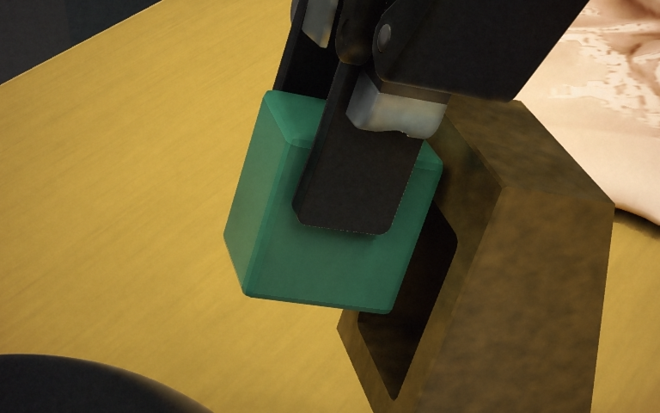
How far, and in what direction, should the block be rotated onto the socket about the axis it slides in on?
2 degrees clockwise

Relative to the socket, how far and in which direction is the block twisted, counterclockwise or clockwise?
It's twisted 2° counterclockwise.

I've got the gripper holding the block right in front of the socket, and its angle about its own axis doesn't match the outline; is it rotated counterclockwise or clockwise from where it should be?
It's rotated 2° counterclockwise from where it should be.

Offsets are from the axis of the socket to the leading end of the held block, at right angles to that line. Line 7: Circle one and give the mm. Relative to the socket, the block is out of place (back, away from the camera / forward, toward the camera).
Back, away from the camera, 3 mm

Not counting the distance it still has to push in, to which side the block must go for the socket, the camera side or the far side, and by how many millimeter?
To the camera side, 3 mm.

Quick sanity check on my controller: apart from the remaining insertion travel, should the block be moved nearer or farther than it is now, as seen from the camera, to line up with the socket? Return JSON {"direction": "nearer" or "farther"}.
{"direction": "nearer"}

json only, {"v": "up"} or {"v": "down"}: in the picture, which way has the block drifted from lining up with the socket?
{"v": "up"}

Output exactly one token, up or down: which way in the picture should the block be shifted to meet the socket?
down

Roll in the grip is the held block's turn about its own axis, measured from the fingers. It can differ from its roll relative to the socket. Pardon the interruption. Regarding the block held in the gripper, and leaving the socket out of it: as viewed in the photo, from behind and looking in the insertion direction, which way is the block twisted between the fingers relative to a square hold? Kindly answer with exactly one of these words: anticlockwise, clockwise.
anticlockwise
